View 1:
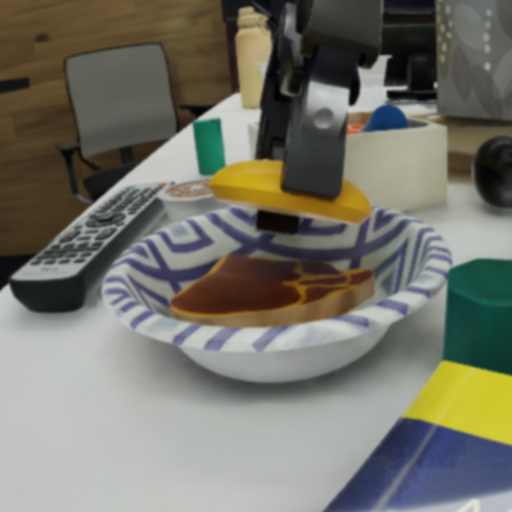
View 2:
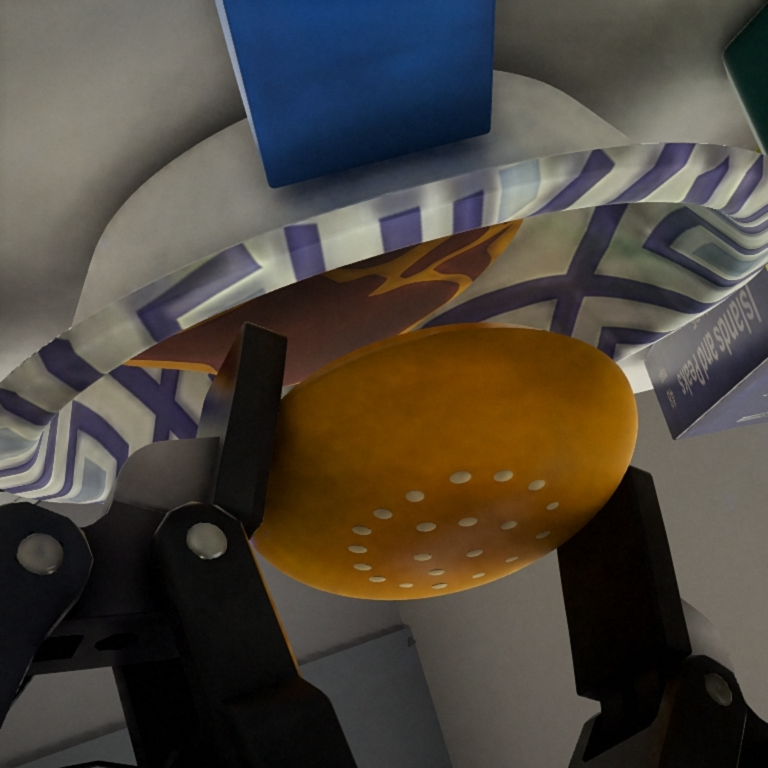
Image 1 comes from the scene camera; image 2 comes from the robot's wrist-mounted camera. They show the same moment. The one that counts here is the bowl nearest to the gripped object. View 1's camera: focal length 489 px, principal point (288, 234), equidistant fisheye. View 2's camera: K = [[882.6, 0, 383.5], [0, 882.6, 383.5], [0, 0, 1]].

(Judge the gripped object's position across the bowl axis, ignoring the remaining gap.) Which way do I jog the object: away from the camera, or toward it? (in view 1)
toward
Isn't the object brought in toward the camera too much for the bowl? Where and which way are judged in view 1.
No
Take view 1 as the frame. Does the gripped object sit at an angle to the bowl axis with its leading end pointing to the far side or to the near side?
Near side
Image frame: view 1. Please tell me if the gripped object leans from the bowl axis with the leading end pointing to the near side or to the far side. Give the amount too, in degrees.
20 degrees to the near side
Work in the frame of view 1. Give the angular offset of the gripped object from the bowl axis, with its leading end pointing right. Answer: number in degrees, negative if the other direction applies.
-16
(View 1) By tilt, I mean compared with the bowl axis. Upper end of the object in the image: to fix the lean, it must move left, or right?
left
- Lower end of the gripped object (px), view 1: (287, 213)
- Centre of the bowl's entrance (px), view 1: (274, 247)
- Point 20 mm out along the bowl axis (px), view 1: (270, 203)
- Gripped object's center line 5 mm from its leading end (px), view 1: (289, 201)
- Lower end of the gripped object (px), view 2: (429, 443)
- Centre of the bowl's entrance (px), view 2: (399, 385)
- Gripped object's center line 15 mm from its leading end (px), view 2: (449, 515)
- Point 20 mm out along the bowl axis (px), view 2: (431, 485)
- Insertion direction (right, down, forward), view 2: [-0.29, -0.93, 0.24]
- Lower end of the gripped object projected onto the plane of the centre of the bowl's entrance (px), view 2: (406, 373)
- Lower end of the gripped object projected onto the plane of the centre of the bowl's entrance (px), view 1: (289, 242)
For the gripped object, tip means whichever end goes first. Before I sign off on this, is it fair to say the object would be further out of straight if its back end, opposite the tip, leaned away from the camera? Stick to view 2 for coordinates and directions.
No
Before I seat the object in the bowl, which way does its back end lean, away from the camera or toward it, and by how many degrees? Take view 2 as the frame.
Toward the camera, by 25 degrees.
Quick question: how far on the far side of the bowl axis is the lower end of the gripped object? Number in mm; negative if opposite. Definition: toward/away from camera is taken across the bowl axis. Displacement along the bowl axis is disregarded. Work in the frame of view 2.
-7.7
